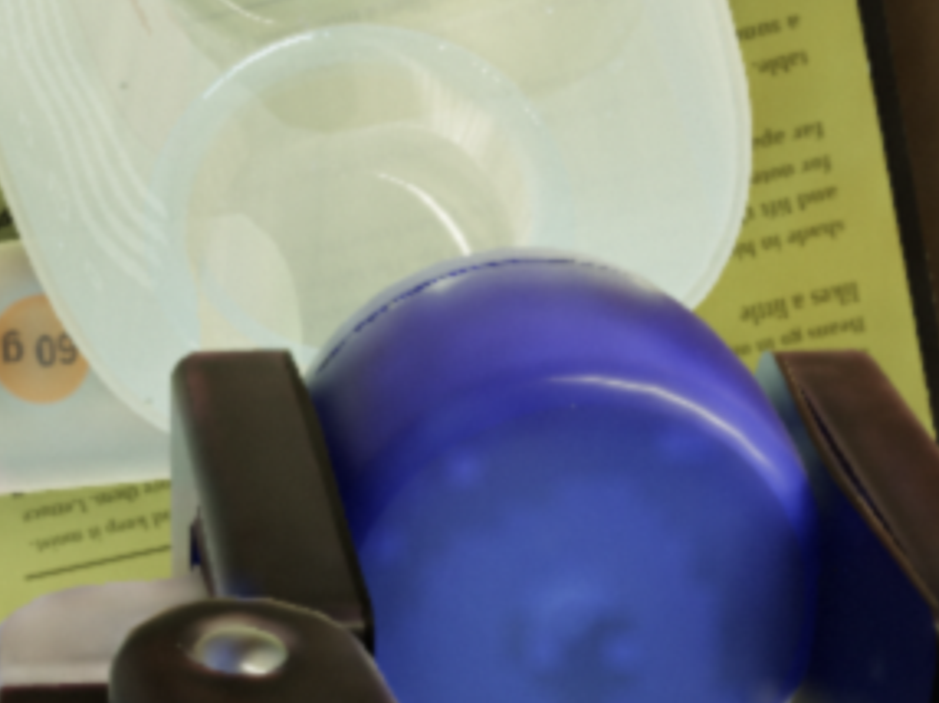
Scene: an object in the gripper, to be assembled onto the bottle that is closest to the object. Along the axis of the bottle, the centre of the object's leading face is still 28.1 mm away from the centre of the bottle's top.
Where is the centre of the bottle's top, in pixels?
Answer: (357, 331)
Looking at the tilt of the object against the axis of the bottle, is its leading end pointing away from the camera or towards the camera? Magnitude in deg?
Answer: Away, 2°
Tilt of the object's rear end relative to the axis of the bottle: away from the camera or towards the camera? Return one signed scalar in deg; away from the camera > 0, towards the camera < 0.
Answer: -2
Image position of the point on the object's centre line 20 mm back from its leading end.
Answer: (567, 605)
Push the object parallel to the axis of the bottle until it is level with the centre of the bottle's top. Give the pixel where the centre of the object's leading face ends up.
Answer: (486, 282)
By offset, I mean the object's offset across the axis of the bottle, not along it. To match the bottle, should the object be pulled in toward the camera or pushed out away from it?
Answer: Pushed out
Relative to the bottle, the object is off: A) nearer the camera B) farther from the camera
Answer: A
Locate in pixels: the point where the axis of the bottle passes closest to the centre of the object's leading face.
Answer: (358, 512)
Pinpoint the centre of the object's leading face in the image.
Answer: (504, 459)
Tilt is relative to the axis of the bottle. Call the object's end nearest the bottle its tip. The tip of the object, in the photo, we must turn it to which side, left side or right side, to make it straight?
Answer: right
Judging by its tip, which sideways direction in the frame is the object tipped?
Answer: Left
